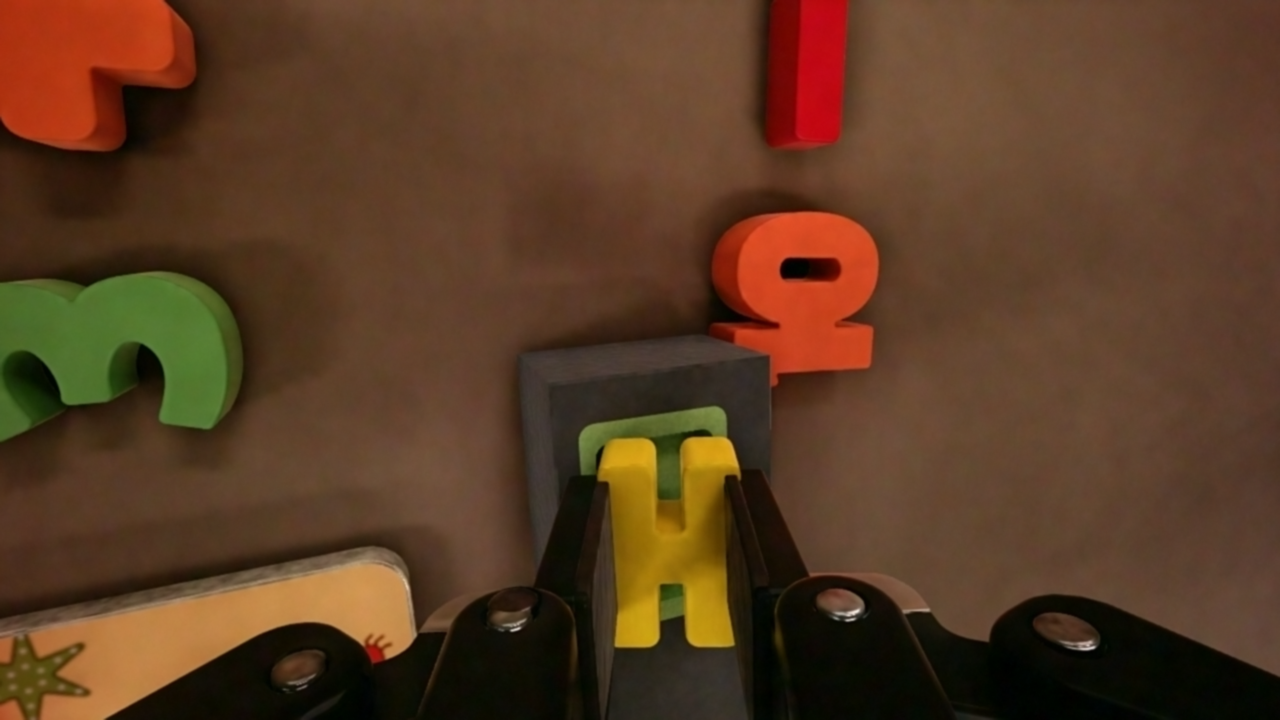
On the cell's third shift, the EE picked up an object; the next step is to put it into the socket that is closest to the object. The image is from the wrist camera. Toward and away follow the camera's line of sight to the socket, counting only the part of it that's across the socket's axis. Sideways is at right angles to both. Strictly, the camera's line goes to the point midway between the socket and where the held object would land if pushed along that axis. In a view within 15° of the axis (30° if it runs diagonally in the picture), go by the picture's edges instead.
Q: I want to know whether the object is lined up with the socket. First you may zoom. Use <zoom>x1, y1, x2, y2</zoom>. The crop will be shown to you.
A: <zoom>470, 300, 830, 660</zoom>
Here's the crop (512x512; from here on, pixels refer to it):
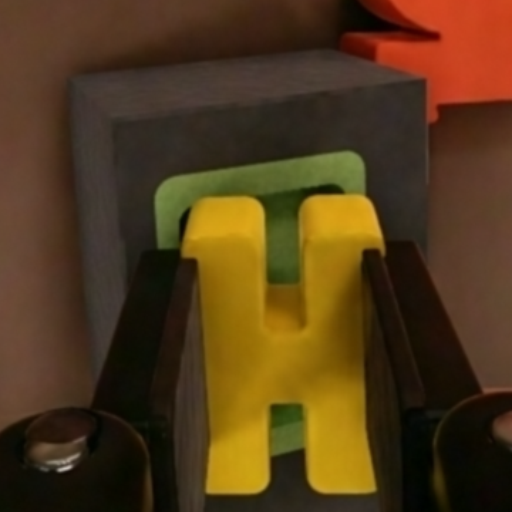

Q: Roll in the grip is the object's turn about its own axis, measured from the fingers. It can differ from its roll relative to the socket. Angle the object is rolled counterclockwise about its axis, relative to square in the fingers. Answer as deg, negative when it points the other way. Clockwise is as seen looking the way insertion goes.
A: -2

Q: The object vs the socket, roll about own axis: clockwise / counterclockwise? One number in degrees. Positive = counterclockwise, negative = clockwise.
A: -1

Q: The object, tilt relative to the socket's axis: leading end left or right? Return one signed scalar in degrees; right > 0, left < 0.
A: 18

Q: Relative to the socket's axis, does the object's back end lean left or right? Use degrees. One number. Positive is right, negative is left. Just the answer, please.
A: -18

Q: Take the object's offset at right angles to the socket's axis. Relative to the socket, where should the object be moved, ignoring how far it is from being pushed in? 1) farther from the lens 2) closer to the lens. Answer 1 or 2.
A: 1

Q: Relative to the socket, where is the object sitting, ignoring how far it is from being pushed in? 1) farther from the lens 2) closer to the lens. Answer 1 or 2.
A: 2
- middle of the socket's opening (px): [269, 314]
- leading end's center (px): [284, 316]
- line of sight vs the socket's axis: 32°
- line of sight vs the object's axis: 26°
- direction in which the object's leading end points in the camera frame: [0.03, -0.21, 0.98]
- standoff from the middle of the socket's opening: 5.9 mm
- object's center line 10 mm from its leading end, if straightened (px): [318, 351]
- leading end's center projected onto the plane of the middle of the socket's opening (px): [266, 298]
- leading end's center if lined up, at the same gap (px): [287, 332]
